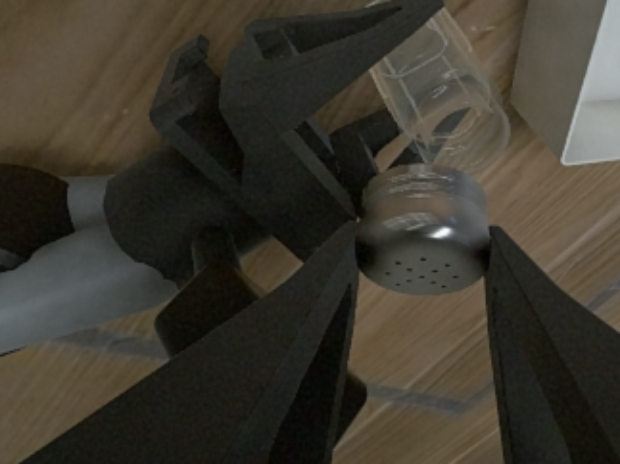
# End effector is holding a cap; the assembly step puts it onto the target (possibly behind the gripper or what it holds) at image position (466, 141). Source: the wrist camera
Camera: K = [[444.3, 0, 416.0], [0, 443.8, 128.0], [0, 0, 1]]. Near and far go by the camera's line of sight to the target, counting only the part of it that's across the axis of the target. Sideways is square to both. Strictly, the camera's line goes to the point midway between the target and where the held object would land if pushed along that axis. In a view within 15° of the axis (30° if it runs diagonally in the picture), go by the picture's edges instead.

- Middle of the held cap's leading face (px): (424, 201)
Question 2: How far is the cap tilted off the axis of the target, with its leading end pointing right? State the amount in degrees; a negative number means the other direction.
19
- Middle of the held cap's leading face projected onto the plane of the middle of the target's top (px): (406, 154)
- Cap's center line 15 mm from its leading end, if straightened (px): (439, 243)
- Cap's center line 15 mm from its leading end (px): (422, 252)
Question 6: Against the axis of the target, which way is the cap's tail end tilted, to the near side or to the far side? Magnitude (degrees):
7° to the far side
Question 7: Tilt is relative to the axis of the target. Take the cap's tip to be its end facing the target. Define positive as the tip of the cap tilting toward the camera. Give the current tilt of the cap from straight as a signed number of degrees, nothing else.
7
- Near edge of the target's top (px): (451, 105)
